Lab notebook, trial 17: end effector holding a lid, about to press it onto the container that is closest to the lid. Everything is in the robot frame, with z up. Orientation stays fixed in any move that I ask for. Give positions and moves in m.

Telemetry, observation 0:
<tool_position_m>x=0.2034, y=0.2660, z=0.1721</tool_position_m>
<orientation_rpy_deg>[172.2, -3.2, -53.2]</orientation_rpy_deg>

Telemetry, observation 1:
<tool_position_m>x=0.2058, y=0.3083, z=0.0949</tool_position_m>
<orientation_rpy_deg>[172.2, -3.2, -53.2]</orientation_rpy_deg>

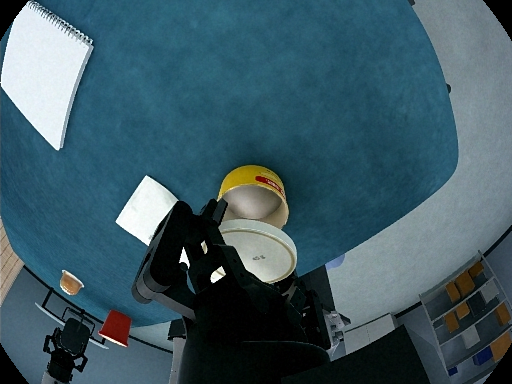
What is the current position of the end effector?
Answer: x=0.2058, y=0.3083, z=0.0949
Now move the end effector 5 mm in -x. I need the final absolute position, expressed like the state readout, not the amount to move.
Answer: x=0.2008, y=0.3083, z=0.0949
